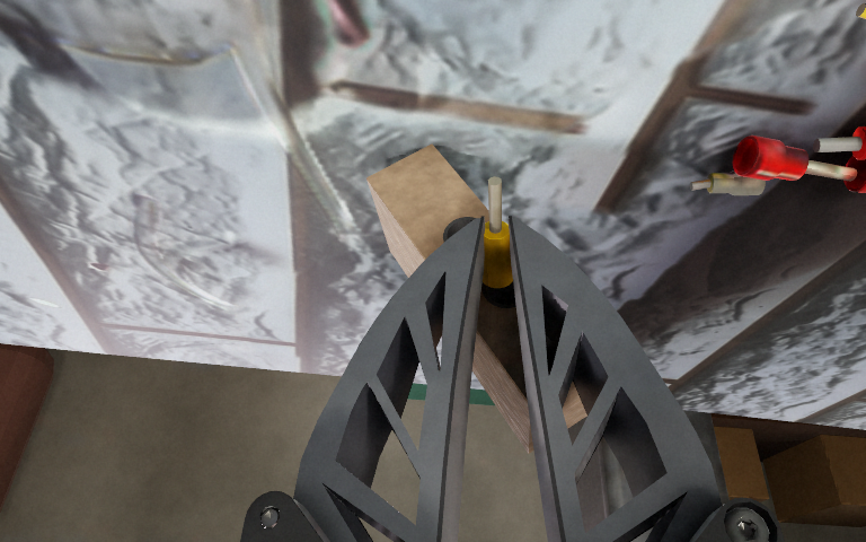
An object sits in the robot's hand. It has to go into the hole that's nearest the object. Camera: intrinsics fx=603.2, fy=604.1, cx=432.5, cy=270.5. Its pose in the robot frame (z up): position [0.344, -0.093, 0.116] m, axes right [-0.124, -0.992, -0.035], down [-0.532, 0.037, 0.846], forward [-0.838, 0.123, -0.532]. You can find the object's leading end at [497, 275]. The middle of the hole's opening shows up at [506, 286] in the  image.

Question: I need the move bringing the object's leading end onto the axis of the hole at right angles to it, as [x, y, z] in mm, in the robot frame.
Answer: [0.0, -1.9, 1.5]
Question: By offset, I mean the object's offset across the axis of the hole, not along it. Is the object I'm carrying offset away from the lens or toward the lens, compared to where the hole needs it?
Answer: It's offset away from the lens.
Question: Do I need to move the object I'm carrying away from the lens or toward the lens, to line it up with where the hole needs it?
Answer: I need to move it toward the lens.
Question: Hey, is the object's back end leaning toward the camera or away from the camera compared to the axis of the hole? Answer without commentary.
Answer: away
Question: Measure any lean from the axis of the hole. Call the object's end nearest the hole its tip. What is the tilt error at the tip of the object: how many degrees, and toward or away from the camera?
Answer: 9° toward the camera
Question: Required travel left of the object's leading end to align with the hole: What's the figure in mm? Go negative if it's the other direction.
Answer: -1.9
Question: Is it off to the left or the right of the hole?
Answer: left
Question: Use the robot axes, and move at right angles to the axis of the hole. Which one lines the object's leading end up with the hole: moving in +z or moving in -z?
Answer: +z
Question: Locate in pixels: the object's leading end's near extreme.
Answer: [498, 289]
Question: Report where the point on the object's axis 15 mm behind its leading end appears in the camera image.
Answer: [495, 227]
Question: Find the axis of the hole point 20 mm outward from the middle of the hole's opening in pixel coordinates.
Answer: [504, 234]
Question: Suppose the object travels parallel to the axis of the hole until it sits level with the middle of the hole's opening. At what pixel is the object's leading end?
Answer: [497, 280]
